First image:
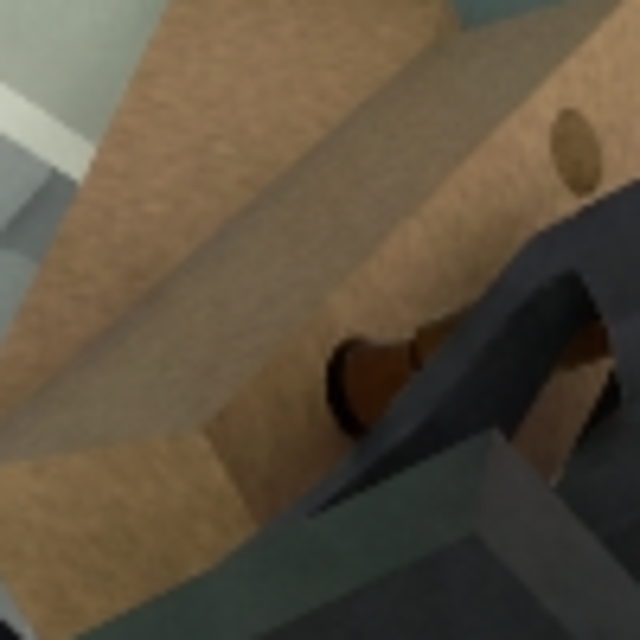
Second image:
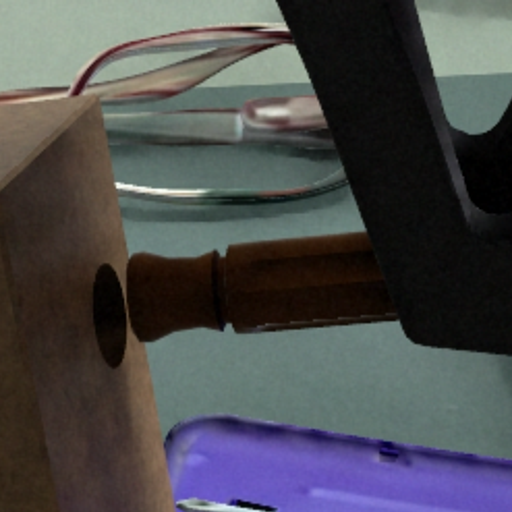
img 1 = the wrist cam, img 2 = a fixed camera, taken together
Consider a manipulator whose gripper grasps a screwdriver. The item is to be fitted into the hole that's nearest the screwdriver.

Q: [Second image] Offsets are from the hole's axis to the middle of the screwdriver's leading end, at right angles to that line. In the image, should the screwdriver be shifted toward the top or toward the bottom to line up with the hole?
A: Toward the bottom
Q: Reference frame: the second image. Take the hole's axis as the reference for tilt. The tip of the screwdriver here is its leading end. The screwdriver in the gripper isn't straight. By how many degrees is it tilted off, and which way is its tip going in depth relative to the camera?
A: 7°, tip toward the camera
